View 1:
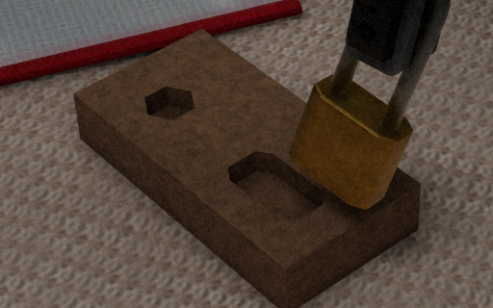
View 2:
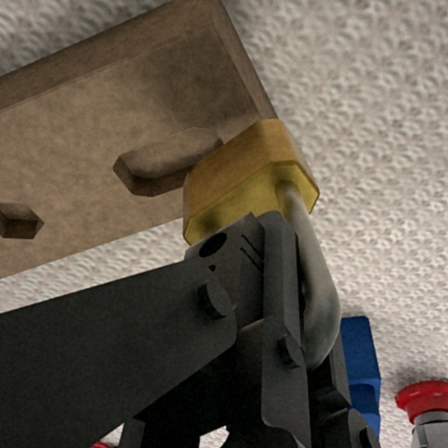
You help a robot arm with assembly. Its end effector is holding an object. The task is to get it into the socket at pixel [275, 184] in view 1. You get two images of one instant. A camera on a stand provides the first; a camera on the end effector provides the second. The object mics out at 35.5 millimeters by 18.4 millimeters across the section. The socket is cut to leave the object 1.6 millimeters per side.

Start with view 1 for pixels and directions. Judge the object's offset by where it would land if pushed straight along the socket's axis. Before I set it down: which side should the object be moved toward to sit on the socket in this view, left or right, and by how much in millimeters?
Left, 21 millimeters
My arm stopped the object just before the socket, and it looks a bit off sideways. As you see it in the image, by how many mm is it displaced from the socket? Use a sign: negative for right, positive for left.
-21 mm
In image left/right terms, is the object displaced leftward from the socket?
No
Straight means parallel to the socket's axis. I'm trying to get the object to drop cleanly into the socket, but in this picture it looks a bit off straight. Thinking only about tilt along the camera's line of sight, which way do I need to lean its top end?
Toward the camera
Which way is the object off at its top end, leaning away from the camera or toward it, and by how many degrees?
Away from the camera, 3°
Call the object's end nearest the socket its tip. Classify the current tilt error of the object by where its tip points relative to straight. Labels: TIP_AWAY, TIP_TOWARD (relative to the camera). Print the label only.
TIP_TOWARD
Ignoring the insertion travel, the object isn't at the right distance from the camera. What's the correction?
Move it farther from the camera.
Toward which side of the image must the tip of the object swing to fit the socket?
Right
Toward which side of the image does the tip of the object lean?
Left
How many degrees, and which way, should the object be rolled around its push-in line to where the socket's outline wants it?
11° clockwise.
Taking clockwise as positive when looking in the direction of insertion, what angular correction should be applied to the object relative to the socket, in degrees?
11°
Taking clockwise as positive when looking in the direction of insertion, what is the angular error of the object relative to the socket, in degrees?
-11°
